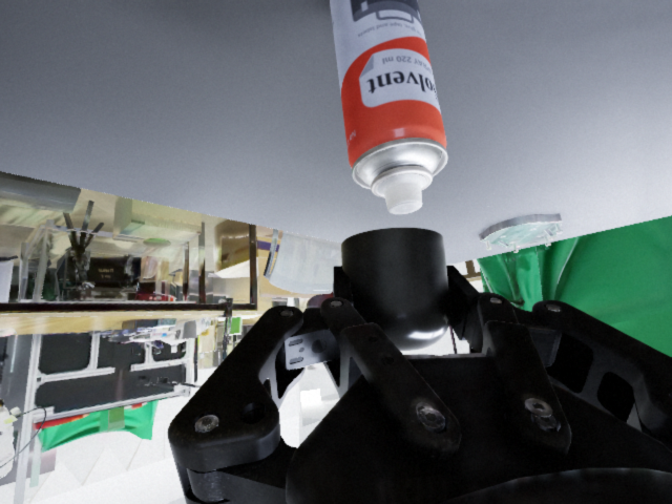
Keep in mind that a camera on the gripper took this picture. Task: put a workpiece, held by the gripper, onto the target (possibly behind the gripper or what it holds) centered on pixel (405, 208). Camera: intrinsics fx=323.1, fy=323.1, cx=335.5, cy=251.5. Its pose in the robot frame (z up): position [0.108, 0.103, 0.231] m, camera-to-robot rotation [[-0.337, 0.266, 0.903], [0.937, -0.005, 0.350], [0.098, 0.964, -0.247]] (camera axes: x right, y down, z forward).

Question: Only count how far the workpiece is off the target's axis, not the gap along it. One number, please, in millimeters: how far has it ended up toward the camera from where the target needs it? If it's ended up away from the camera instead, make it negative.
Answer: -2.8 mm

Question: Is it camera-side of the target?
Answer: No.

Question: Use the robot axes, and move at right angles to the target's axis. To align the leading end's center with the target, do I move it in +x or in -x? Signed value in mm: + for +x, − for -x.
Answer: -7.6

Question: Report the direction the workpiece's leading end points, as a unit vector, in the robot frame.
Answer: [-0.02, 0.08, -1.00]

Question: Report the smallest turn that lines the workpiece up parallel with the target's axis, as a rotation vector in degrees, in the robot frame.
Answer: [-4, -1, 0]

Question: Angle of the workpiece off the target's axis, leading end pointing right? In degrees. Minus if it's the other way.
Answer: 4

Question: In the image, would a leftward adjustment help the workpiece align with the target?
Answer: No

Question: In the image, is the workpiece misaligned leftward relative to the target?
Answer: Yes

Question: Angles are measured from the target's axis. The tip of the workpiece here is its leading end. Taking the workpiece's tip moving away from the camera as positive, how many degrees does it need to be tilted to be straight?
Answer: -2°

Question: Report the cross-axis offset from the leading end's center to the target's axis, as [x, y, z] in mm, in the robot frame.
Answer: [-7.6, 6.7, 0.0]

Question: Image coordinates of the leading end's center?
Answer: [391, 243]

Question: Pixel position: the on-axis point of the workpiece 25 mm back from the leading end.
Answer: [394, 291]

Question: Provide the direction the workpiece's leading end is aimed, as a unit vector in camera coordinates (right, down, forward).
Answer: [-0.02, -0.97, 0.26]

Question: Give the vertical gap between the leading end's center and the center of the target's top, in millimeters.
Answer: 16.6

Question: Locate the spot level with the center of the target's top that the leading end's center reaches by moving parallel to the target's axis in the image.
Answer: [386, 213]

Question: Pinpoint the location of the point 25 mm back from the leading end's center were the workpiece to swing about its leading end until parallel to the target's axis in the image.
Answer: [398, 291]

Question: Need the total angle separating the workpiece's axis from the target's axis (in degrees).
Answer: 4
